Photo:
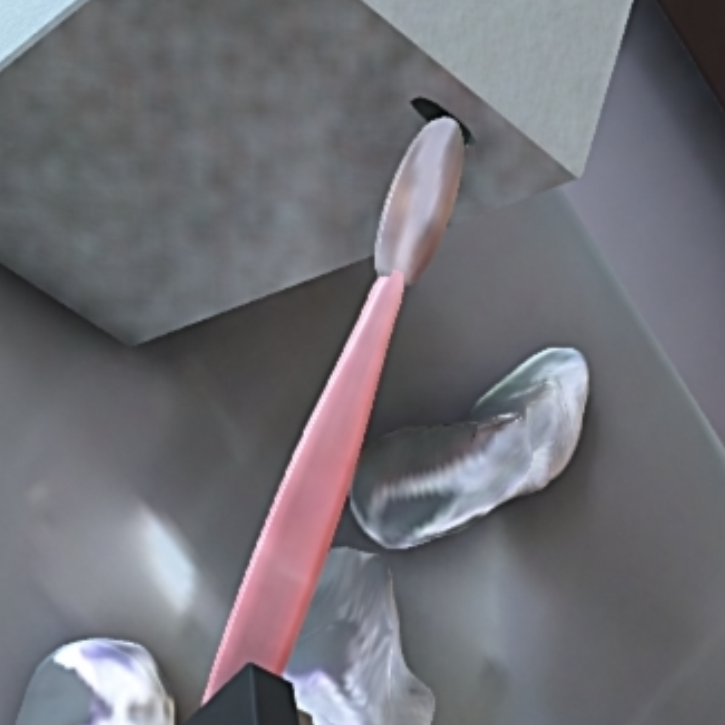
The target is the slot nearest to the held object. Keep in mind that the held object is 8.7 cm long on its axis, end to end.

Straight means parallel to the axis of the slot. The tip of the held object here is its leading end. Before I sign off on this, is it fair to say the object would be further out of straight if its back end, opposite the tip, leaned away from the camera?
Yes
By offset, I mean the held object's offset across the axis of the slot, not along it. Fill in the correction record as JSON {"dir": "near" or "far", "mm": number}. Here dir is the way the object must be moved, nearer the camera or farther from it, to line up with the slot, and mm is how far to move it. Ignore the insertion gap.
{"dir": "far", "mm": 2}
